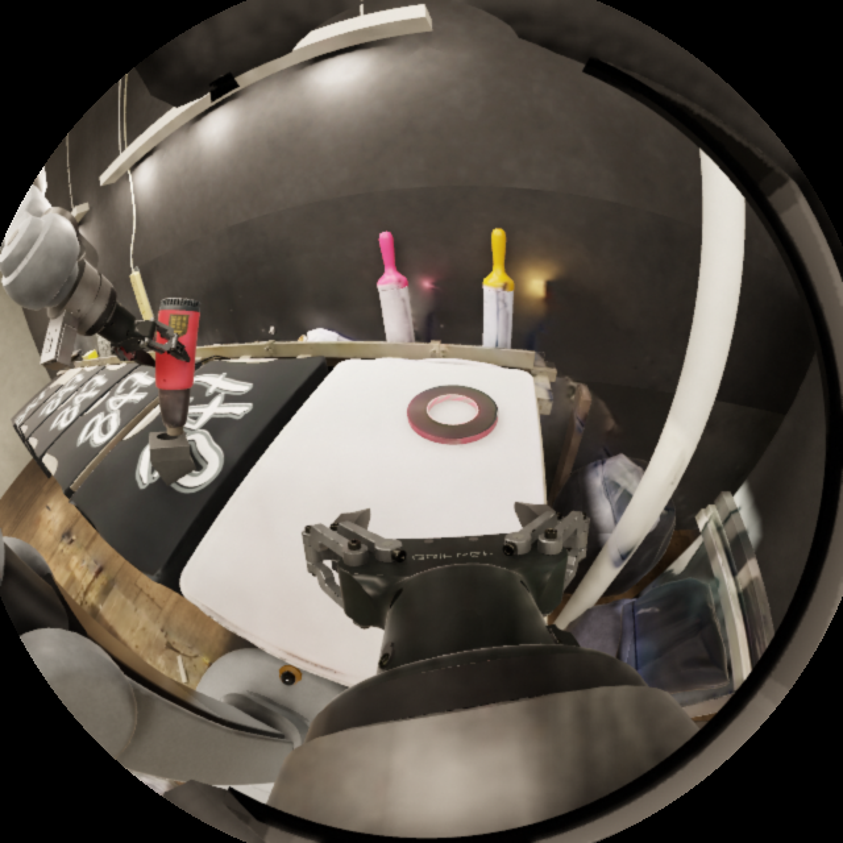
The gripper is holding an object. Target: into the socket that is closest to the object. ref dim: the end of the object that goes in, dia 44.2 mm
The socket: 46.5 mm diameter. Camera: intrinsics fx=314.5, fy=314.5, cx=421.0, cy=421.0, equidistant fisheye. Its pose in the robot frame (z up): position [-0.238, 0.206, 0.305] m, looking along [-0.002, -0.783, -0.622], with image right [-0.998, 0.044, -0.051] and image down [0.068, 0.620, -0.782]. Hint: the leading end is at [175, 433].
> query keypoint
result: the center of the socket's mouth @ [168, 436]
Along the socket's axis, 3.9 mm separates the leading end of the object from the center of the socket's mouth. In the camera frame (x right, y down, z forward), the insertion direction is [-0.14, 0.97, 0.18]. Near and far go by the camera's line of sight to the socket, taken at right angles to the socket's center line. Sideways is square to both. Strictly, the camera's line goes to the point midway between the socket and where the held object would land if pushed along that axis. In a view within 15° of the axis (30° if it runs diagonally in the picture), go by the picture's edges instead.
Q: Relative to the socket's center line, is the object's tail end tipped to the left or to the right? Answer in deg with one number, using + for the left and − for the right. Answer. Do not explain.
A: +1
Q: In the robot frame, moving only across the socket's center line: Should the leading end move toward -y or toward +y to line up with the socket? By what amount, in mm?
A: Unclear from this view: probably between 0 mm and 19 mm +y. A closer look or another angle would help.
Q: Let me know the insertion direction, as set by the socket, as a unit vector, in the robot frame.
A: [0.21, 0.45, -0.87]
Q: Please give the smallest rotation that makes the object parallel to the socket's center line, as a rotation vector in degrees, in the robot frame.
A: [1, 0, 0]
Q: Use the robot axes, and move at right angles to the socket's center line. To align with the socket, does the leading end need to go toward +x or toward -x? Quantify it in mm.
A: Hard to tell from this view: probably between 5 mm +x and 20 mm +x. I'd look again from closer, or from another side.
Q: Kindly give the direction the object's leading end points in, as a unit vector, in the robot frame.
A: [0.21, 0.43, -0.88]
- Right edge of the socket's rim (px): [180, 435]
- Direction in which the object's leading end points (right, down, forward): [-0.15, 0.97, 0.20]
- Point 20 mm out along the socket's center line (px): [168, 424]
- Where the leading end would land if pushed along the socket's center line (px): [175, 435]
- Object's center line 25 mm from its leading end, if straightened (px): [174, 419]
